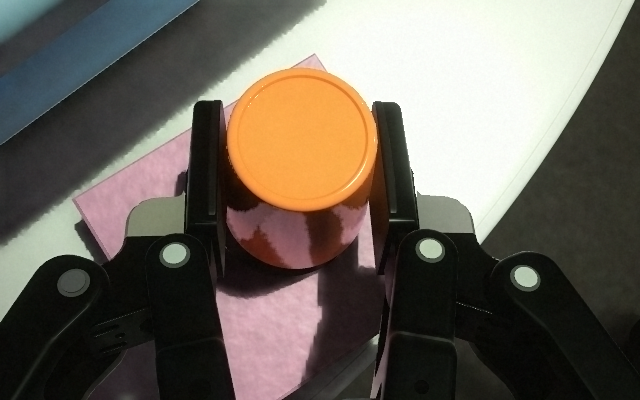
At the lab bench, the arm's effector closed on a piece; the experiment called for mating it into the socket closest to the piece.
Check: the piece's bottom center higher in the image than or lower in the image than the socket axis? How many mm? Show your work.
Bottom at [295, 196], socket at [286, 199]
Gap along the axis ≈ 7.5 mm
Pushed straight in, it lands at [294, 200]
Its miss has a component of 1.2 px down in the image
Scale that way ≈ 3.43 px/mm
Offset = 1.2 / 3.43 = 0.3 mm
Final answer: lower, 0.3 mm
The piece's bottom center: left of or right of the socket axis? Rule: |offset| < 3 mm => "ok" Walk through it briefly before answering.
Bottom at [295, 196], socket at [286, 199]
Gap along the axis ≈ 7.5 mm
Pushed straight in, it lands at [294, 200]
Its miss has a component of 8.0 px right
Scale that way ≈ 3.47 px/mm
Offset = 8.0 / 3.47 = 2.3 mm
Final answer: ok
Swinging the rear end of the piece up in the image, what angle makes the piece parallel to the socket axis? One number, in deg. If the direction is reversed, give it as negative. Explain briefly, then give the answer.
Bottom at [295, 196]
50 mm back along its center line: [302, 141]
If it were straight, that would be at [300, 159]
The difference has a component of 18.1 px up in the image
At about 4.77 px/mm, that's 18.1 / 4.77 = 3.8 mm
Its rear end leans asin(3.8 / 50) = 4° that way, so its bottom points down in the image
Final answer: -4
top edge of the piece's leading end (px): [295, 127]
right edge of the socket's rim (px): [362, 200]
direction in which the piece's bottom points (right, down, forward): [-0.07, 0.22, 0.97]
